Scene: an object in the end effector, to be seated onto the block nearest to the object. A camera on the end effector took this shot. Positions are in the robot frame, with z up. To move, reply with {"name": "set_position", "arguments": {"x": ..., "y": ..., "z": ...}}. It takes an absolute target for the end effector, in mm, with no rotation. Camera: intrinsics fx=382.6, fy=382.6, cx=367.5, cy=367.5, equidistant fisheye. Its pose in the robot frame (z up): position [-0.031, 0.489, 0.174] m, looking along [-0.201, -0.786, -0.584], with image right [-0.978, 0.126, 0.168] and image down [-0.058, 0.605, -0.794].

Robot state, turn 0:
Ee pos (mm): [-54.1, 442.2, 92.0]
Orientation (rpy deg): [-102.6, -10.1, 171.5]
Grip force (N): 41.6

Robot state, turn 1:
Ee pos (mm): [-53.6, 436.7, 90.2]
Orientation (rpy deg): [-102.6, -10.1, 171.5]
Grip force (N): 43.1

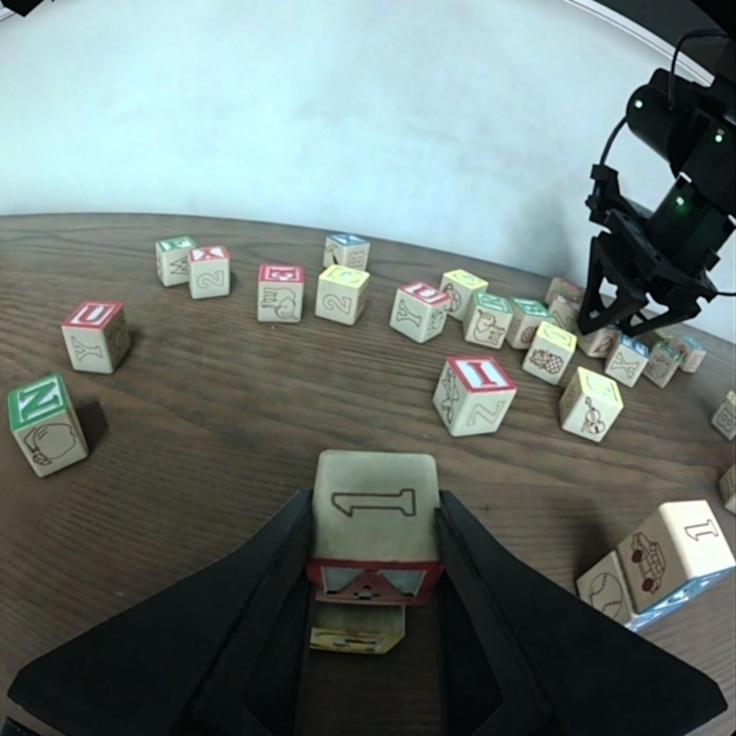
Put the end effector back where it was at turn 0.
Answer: {"name": "set_position", "arguments": {"x": -54.1, "y": 442.2, "z": 92.0}}
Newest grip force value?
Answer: 43.1 N
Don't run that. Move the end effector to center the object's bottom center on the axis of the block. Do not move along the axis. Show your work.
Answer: Now at [-53.6, 436.7, 90.2]
Move by [4.9, 6.4, 0.0]
x: -53.6 + 4.9 = -48.7
y: 436.7 + 6.4 = 443.1
z: 90.2 + 0.0 = 90.2
Answer: {"name": "set_position", "arguments": {"x": -48.7, "y": 443.1, "z": 90.2}}
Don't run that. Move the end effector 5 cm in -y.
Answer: {"name": "set_position", "arguments": {"x": -53.6, "y": 386.7, "z": 90.2}}
